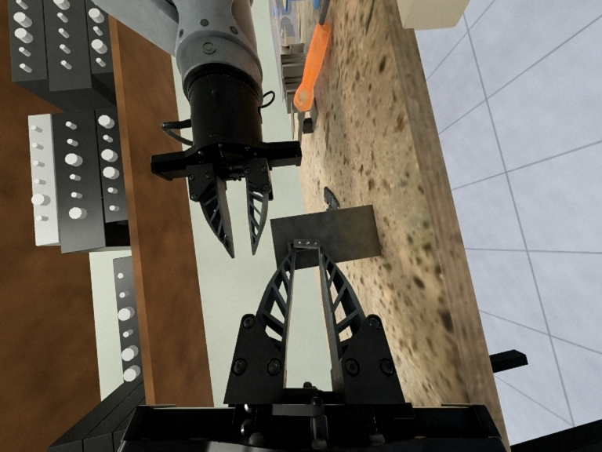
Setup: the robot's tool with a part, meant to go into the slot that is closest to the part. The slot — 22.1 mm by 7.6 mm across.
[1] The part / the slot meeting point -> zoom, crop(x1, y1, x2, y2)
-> crop(260, 210, 360, 310)
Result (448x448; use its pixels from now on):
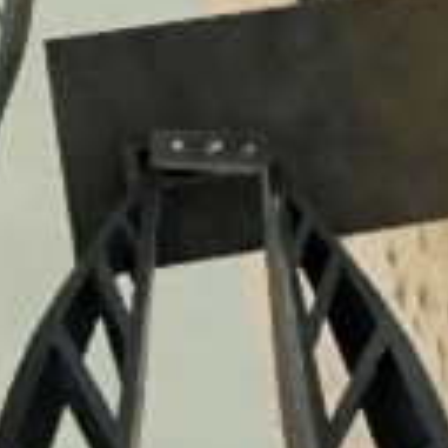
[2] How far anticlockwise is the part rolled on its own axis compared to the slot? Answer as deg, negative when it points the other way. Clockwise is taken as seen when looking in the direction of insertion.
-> -12.1
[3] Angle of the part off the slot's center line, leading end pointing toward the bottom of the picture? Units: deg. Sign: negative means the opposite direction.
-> 5.0
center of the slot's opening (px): (193, 159)
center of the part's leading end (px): (206, 157)
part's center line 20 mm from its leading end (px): (210, 149)
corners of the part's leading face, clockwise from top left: (156, 141), (257, 147), (256, 173), (154, 167)
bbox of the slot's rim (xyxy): [136, 132, 249, 187]
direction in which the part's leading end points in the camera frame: [-0.01, 0.17, 0.99]
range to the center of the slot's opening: 16.6 cm
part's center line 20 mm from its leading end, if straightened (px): (218, 160)
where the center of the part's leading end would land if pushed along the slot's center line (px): (201, 156)
